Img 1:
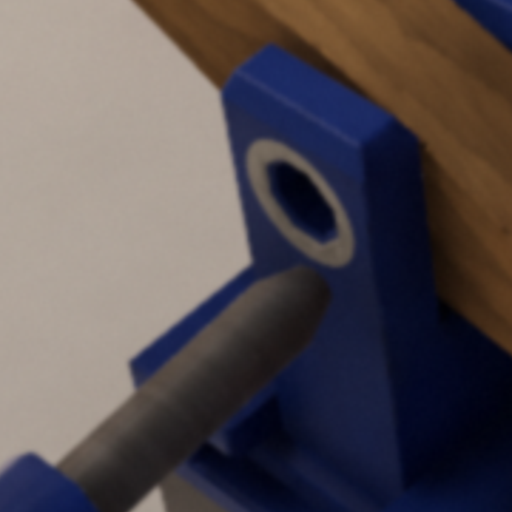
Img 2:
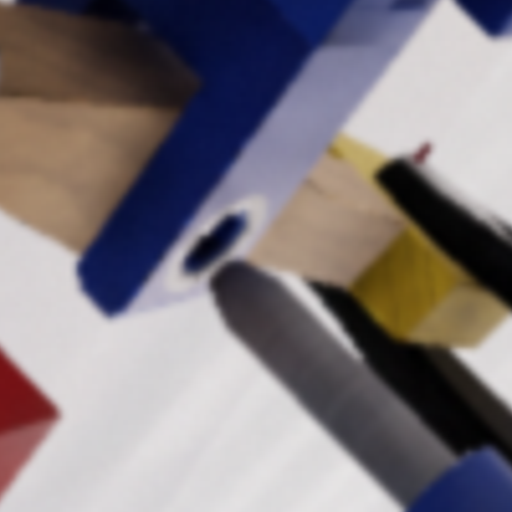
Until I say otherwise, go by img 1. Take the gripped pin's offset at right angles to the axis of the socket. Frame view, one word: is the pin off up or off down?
down

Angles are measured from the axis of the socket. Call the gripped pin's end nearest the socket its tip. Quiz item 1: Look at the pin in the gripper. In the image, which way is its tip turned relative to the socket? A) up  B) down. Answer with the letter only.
A

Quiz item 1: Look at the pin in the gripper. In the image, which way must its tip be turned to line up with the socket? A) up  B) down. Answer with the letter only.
B

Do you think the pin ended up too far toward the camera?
Yes
